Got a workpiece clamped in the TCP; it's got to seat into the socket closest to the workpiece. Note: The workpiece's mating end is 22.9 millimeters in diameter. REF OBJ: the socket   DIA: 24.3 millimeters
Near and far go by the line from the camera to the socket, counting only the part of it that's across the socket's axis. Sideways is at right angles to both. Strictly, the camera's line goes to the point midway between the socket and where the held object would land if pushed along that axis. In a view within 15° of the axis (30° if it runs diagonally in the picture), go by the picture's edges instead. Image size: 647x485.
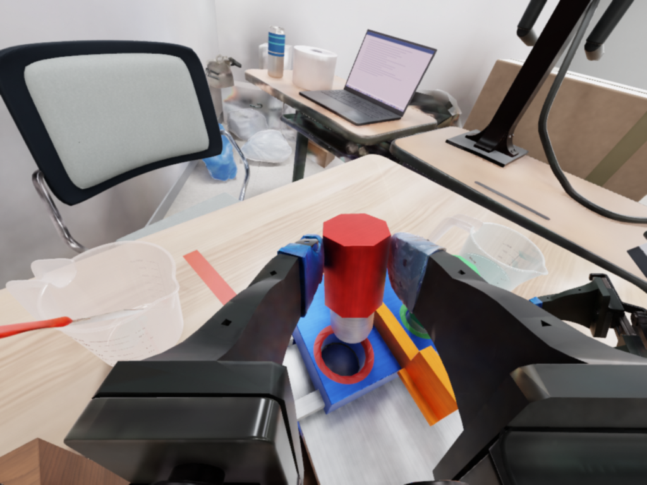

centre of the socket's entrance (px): [344, 351]
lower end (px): [351, 328]
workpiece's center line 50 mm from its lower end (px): [354, 253]
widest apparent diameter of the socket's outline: 50 px
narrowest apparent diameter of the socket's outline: 44 px
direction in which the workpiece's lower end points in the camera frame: [0.03, 0.84, 0.53]
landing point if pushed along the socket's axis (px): [349, 332]
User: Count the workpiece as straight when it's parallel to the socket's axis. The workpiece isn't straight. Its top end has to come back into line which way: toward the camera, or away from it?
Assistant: toward
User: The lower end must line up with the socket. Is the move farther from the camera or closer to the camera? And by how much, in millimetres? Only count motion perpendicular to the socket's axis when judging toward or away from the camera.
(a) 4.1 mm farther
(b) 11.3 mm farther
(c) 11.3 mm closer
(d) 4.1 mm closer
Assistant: c
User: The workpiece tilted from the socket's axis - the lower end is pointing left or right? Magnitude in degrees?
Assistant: right, 14 degrees
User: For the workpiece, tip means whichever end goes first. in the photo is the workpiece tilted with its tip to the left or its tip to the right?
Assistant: right
